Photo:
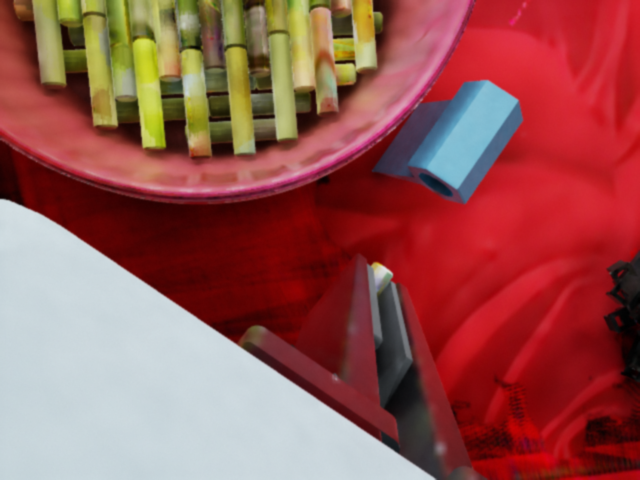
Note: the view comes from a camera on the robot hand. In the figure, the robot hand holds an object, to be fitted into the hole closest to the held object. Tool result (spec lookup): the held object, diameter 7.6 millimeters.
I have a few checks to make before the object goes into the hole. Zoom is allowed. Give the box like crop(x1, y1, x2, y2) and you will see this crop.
crop(340, 130, 500, 290)
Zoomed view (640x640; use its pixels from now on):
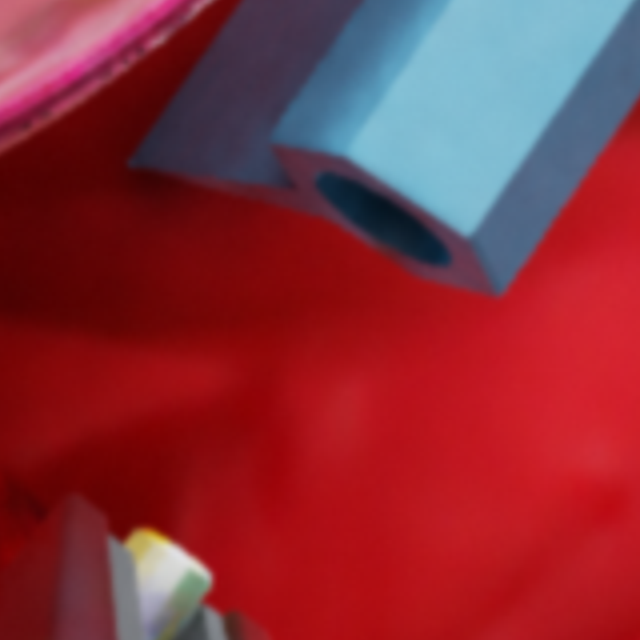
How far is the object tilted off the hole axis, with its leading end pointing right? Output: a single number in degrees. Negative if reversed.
1
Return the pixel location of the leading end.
[178, 550]
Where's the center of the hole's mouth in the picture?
[382, 219]
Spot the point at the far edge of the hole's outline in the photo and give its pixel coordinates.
[371, 236]
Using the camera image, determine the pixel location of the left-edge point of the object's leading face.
[139, 522]
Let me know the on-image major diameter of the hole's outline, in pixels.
162 px
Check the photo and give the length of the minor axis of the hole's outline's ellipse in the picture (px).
41 px
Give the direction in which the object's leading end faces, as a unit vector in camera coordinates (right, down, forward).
[0.58, -0.81, 0.02]
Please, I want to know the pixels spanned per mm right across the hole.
12.6
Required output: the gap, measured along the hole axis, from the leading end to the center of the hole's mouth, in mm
30.8 mm
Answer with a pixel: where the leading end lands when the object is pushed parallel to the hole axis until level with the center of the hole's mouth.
[394, 238]
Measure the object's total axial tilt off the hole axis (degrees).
2 degrees
